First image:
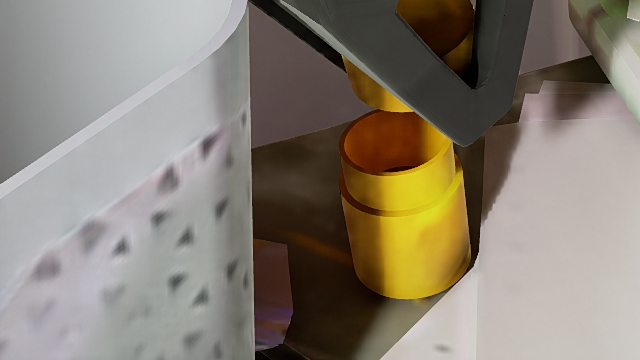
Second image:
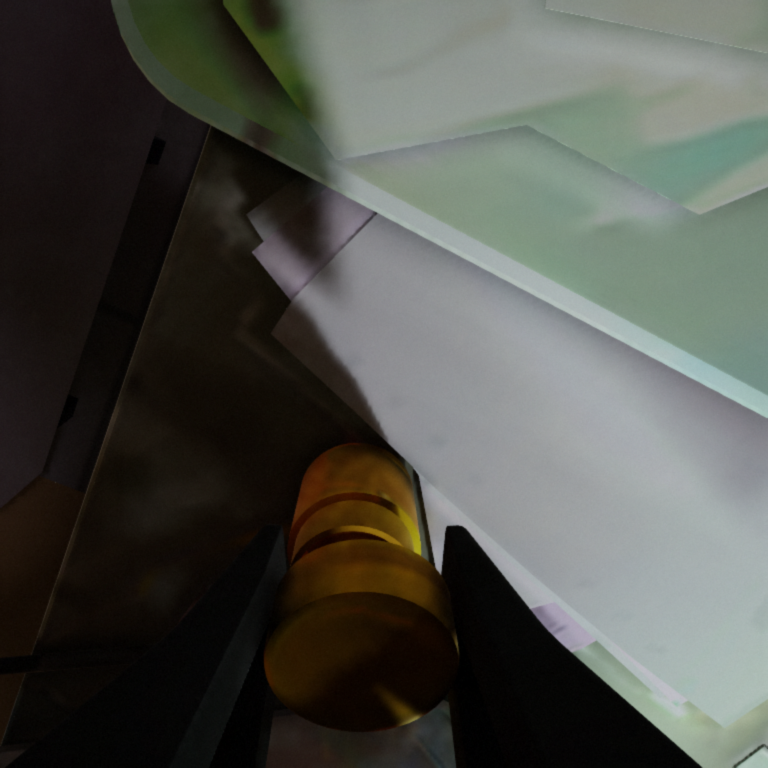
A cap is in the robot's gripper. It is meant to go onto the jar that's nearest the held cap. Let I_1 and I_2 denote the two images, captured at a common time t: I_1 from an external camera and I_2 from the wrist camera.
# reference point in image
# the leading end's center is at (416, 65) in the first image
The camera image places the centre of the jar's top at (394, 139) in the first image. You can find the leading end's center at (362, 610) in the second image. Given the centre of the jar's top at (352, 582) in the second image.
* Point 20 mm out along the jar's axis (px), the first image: (383, 63)
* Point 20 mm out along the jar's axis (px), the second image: (349, 659)
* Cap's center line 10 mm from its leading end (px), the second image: (361, 662)
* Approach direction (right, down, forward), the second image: [-0.02, -0.30, 0.95]
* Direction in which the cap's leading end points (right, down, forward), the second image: [-0.01, -0.42, 0.91]
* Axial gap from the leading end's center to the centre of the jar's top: 16.8 mm
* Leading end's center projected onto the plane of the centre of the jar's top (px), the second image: (364, 552)
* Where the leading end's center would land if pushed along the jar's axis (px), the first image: (424, 129)

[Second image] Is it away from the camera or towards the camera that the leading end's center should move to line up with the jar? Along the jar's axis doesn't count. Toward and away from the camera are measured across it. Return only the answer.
Away

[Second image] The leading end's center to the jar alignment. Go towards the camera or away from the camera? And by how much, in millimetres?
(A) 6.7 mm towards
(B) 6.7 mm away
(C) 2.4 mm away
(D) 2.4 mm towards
B

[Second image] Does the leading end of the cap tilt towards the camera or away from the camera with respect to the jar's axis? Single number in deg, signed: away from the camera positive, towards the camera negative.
-6.9

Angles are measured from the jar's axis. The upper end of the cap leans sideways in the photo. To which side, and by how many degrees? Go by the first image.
Left, 5.7°
